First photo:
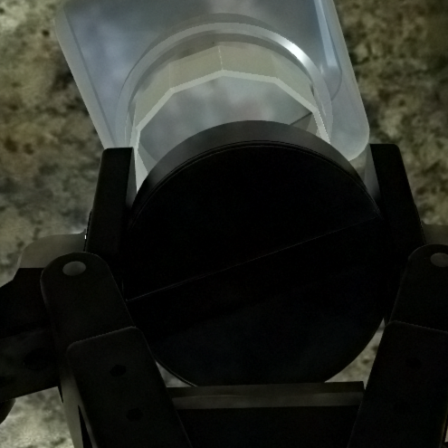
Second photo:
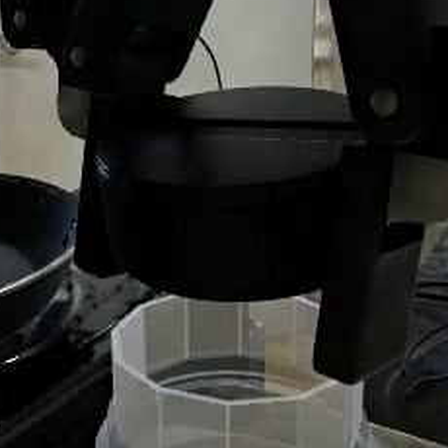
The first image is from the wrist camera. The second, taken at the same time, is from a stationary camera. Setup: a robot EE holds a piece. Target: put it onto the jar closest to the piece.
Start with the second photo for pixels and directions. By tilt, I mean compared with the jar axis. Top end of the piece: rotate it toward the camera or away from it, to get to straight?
Away
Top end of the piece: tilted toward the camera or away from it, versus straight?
Toward
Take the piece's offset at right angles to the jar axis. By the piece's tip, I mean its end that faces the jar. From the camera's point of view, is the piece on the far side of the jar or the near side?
The far side
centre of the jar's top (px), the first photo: (231, 166)
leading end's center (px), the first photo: (252, 239)
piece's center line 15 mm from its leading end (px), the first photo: (257, 268)
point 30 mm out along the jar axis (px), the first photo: (241, 236)
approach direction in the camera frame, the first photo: [-0.11, -0.40, 0.91]
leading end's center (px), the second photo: (247, 227)
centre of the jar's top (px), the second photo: (235, 336)
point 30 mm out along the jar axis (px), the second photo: (235, 181)
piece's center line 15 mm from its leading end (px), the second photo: (241, 155)
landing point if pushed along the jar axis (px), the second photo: (247, 317)
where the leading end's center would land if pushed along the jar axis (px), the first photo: (245, 197)
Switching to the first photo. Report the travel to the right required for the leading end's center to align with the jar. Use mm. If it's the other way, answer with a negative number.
-2.1
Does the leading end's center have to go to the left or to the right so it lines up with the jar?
left
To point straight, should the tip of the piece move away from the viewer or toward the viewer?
toward
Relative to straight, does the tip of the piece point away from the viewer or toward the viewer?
away
